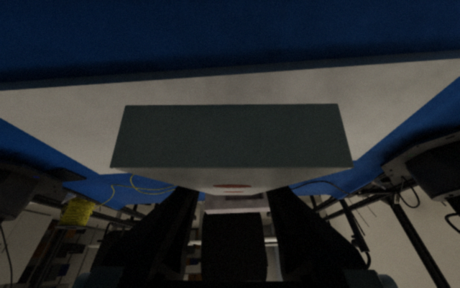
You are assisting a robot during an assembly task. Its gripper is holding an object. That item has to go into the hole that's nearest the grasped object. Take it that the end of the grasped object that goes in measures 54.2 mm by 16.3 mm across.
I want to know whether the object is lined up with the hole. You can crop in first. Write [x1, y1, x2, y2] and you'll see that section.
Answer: [160, 80, 330, 250]
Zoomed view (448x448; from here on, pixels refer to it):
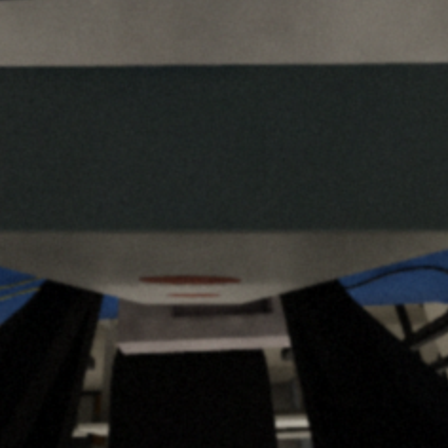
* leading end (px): [192, 289]
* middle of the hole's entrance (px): [220, 297]
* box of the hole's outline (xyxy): [170, 278, 273, 317]
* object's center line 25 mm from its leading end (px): [191, 286]
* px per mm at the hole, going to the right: 1.7
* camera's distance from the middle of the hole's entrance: 25.6 cm
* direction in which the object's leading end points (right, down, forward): [0.02, 0.33, 0.94]
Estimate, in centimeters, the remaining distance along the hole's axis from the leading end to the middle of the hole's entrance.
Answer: Hard to tell from this far: probably 0.00 to 1.70 cm. A closer look would help.
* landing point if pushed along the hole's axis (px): [192, 291]
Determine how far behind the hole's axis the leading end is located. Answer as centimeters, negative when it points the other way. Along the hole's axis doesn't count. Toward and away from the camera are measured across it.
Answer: 0.27
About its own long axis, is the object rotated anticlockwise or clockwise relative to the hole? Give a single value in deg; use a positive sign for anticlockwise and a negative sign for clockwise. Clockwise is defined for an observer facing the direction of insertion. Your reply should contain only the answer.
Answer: -2
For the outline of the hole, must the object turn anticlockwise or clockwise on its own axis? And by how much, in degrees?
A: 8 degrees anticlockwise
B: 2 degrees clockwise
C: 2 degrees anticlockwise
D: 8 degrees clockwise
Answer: C
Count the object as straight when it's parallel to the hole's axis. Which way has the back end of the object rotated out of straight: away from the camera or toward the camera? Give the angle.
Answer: Toward the camera, 15°
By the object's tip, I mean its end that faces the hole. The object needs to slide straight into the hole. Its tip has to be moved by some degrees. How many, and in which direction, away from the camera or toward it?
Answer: 15 degrees, toward the camera.
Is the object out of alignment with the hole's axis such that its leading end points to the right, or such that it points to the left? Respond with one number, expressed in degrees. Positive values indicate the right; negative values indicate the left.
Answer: -2
